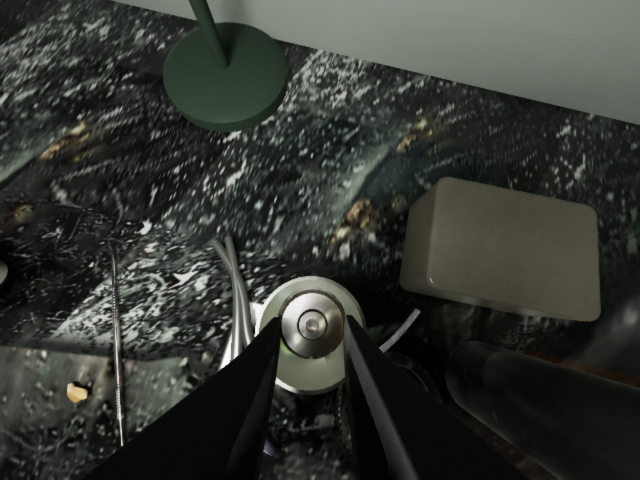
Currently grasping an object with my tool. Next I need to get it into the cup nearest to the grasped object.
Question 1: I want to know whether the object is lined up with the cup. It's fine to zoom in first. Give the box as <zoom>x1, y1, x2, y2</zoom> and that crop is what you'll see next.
<zoom>220, 190, 500, 470</zoom>
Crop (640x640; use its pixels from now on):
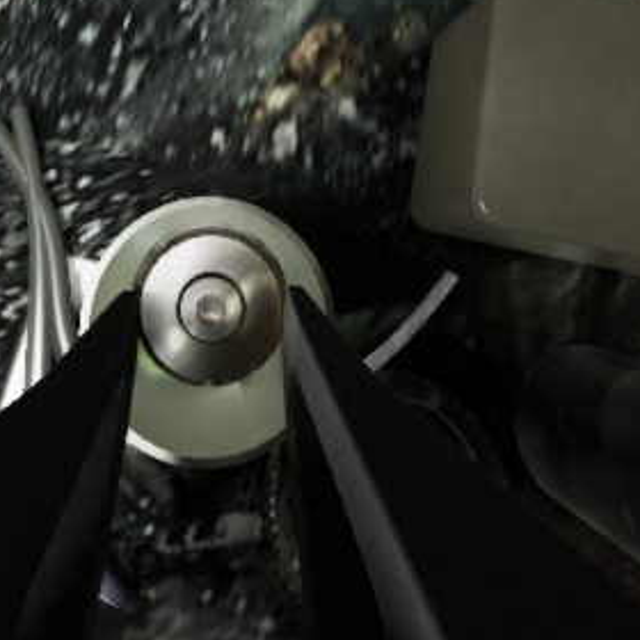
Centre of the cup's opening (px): x=208, y=326
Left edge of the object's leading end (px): x=137, y=302
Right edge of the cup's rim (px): x=327, y=325
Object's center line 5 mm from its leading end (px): x=211, y=307
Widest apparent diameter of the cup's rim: 254 px
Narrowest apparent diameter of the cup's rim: 238 px
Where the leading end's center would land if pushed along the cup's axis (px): x=211, y=294

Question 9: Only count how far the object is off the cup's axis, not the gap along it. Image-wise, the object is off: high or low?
High

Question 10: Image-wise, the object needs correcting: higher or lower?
Lower
